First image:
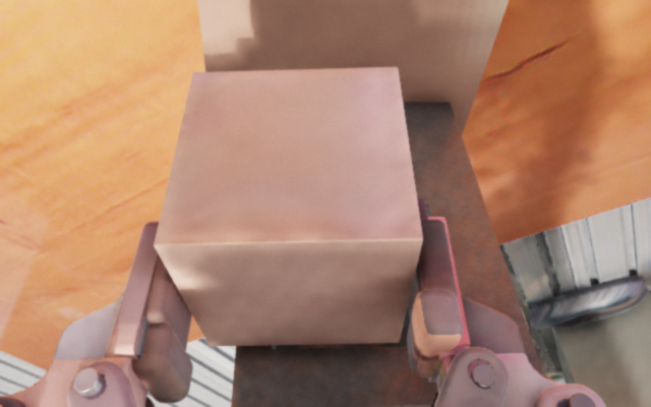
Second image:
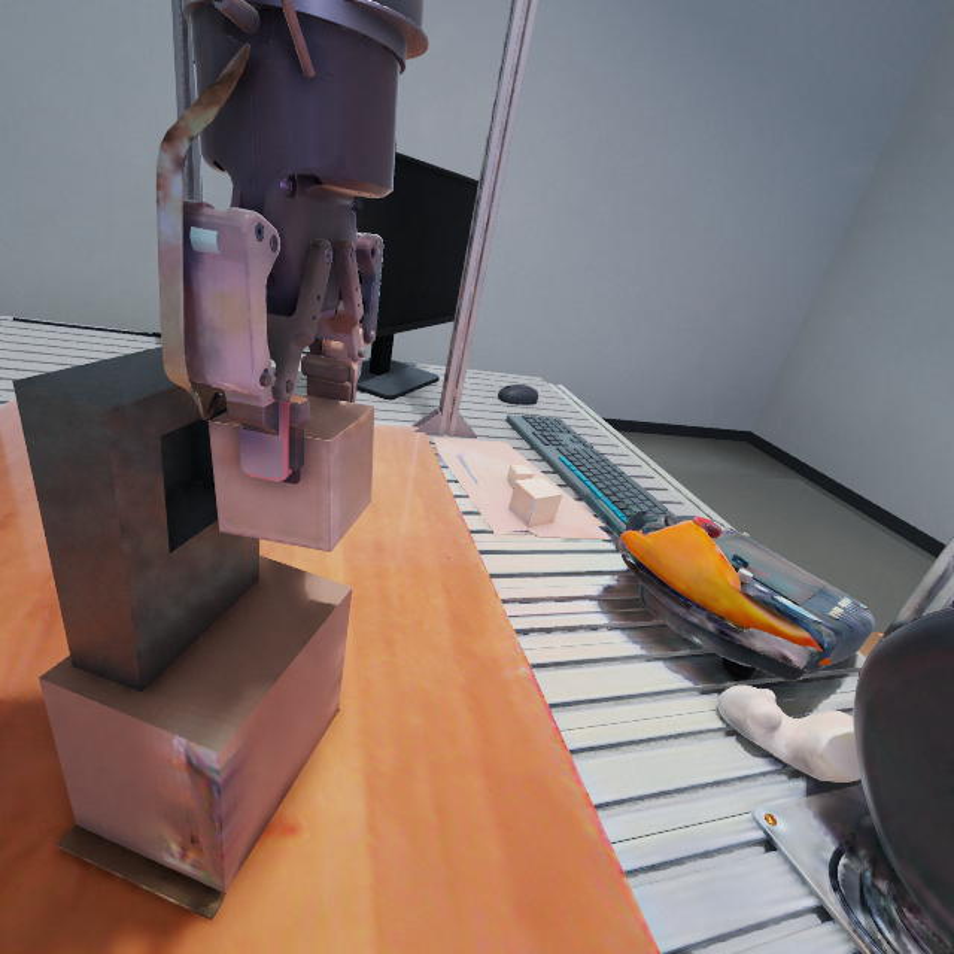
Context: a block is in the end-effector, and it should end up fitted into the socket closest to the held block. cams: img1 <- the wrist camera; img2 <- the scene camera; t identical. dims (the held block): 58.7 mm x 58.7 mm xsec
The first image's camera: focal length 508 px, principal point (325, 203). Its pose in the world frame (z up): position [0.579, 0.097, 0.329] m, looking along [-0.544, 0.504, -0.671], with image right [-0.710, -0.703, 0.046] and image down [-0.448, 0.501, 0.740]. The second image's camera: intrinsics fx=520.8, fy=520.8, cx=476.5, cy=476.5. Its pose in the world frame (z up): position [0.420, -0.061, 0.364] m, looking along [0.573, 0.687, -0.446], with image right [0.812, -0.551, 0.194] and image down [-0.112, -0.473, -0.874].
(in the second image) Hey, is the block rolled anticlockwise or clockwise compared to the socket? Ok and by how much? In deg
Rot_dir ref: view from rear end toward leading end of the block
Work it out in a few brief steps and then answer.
Across its leading end, its midline runs from (243, 403) to (251, 506)
Matched to the socket, that would run from (242, 404) to (252, 505)
So it's rolled about 2° clockwise
So: Clockwise, 2 deg

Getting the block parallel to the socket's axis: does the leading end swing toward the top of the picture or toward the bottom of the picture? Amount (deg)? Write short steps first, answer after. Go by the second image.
Leading end at (247, 457)
50 mm back along its center line: (338, 472)
If it were straight, that would be at (334, 483)
The difference has a component of 11.4 px toward the top of the picture
At about 1.94 px/mm, that's 11.4 / 1.94 = 5.9 mm
Its rear end leans asin(5.9 / 50) = 7° that way, so its leading end points toward the bottom of the picture
So: Up, 7 deg

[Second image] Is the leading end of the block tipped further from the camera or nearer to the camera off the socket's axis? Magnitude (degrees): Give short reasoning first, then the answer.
If it were straight, the block would be seen about 60° from end-on
It's seen about 61° from end-on
Its rear end leans 61 - 60 = 1° further from the camera, so its leading end points nearer to the camera
So: Nearer, 1 deg

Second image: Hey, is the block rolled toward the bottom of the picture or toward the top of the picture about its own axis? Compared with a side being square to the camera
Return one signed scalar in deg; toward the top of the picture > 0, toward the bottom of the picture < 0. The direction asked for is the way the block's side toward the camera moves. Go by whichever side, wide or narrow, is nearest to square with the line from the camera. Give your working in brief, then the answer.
Across its leading end, its midline runs from (243, 403) to (251, 506)
Square to the camera, that would run from (257, 402) to (237, 512)
So it's rolled about 26° toward the bottom of the picture
So: -26

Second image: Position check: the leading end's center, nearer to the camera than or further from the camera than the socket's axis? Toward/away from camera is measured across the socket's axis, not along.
Further

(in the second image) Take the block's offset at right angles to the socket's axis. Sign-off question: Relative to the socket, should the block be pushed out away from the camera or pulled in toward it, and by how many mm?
In toward the camera, 15.1 mm
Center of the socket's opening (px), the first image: (359, 267)
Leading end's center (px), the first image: (305, 262)
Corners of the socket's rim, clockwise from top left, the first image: (275, 204), (428, 204), (462, 345), (271, 349)
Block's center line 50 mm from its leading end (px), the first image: (294, 166)
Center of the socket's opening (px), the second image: (211, 471)
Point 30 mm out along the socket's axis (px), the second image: (266, 488)
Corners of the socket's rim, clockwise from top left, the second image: (159, 436), (249, 397), (249, 497), (169, 553)
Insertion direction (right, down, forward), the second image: [-0.95, -0.27, 0.12]
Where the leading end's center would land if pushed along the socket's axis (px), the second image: (236, 453)
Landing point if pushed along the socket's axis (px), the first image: (305, 273)
